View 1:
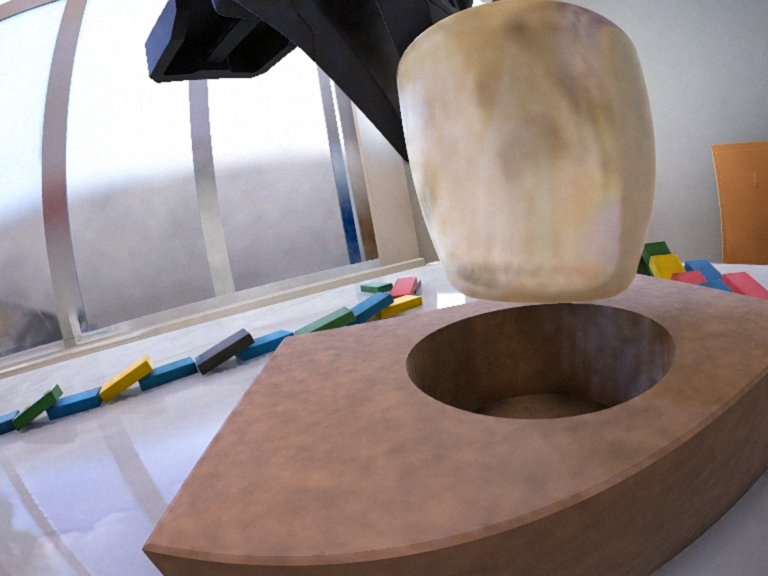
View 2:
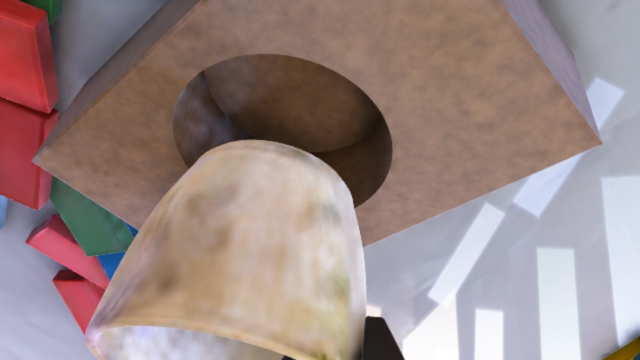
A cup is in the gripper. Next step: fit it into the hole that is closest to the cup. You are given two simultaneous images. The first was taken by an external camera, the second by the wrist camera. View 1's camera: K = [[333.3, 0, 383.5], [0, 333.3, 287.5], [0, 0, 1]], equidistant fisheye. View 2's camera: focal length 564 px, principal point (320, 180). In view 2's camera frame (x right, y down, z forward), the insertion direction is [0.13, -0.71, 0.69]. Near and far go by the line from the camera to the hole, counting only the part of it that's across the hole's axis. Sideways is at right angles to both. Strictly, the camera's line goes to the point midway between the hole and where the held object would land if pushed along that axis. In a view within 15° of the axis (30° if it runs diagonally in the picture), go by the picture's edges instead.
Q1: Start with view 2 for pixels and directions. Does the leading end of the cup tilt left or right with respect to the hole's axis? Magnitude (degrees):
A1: right, 0.8 degrees

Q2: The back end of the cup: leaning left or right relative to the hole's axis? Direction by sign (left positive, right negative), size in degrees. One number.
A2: 0.8

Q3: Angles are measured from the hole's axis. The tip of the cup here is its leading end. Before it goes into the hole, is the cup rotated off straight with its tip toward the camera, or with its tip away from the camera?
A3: It's rotated with its tip toward the camera.

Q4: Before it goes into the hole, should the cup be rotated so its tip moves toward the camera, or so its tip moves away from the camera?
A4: It should be rotated so its tip moves away from the camera.

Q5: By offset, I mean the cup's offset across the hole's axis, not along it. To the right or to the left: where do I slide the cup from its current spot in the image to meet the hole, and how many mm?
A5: To the left, 0.8 mm

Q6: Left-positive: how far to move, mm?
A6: 0.8 mm

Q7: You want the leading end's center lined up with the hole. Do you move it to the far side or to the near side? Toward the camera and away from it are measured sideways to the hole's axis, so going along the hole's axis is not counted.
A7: near side

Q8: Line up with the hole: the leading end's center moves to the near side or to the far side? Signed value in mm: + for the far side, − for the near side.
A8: -3.1
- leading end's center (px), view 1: (540, 294)
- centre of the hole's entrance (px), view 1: (540, 341)
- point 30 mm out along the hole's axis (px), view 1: (525, 197)
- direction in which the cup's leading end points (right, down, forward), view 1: [0.04, 1.00, 0.08]
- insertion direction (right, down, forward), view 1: [0.17, 0.97, 0.16]
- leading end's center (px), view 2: (275, 182)
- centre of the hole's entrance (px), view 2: (281, 148)
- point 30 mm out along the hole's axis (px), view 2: (258, 237)
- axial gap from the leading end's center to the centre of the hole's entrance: 9.4 mm
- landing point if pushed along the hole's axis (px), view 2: (282, 157)
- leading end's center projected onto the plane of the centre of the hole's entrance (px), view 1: (543, 335)

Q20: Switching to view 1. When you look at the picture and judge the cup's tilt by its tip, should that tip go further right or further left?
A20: The tip should go further right.
